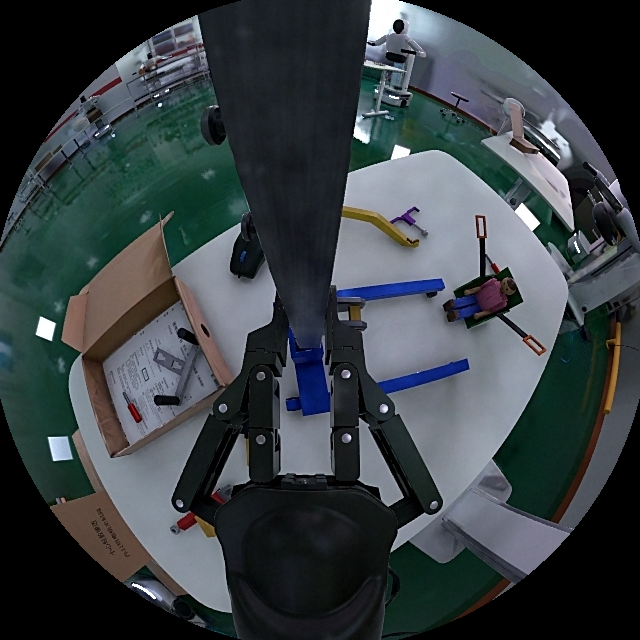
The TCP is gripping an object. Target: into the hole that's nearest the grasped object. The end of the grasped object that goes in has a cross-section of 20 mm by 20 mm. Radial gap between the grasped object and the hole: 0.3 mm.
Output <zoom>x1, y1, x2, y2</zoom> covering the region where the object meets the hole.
<zoom>260, 280, 360, 380</zoom>
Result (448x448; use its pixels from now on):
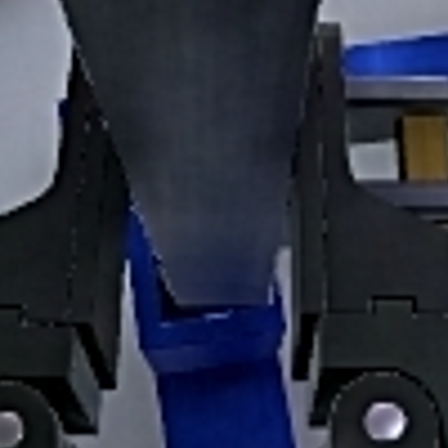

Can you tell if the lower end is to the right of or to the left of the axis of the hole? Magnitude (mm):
4.7 mm right

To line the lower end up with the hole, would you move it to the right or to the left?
Left

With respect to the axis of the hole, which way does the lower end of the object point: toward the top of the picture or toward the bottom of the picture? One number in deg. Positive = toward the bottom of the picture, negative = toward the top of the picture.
-1

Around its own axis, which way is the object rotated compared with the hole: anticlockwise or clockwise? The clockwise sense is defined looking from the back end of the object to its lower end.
Clockwise

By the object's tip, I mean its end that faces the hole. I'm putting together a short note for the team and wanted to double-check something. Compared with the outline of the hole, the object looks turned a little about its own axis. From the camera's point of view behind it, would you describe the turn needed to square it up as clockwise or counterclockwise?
Counterclockwise

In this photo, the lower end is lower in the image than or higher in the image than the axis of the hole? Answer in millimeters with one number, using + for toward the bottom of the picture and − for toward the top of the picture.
1.1
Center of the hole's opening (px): x=202, y=268
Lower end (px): x=222, y=259
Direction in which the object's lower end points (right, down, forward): [-0.02, 0.29, 0.96]

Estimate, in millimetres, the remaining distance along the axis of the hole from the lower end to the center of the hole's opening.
Hard to tell from nearly end-on: probably 0 to 17 mm. A side view would settle it.
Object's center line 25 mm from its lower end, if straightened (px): x=220, y=225
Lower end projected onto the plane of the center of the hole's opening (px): x=223, y=274
